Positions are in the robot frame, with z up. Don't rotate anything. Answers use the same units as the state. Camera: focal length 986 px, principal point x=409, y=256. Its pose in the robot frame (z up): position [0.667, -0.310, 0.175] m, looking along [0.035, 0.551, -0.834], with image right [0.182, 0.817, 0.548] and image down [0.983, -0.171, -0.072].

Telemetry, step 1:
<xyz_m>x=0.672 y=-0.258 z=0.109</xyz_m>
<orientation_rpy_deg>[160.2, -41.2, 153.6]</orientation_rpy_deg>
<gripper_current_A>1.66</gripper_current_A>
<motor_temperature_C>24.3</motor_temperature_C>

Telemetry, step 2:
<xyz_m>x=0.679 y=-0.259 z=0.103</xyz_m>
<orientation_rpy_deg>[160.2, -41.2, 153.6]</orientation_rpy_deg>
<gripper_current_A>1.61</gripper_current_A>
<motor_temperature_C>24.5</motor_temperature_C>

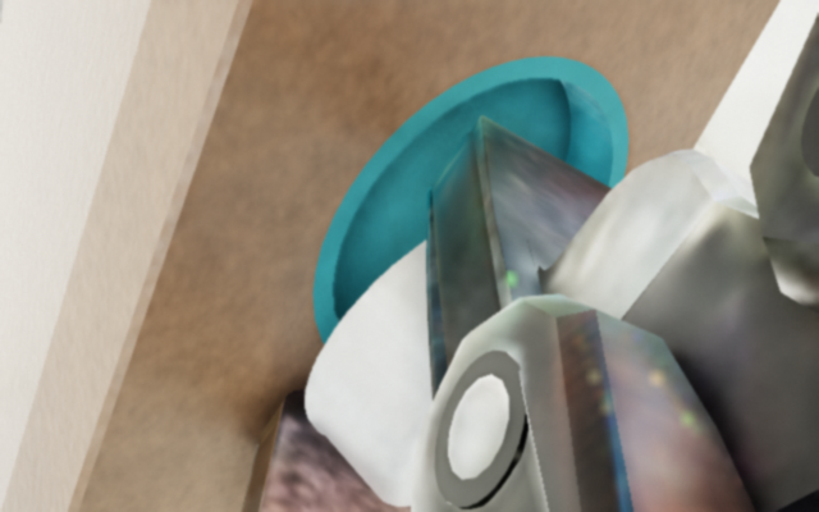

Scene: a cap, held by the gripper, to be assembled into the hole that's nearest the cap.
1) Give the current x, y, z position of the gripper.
x=0.679 y=-0.259 z=0.103
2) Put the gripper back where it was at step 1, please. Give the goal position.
x=0.672 y=-0.258 z=0.109
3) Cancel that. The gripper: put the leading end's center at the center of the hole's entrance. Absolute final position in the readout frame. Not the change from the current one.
x=0.672 y=-0.252 z=0.103
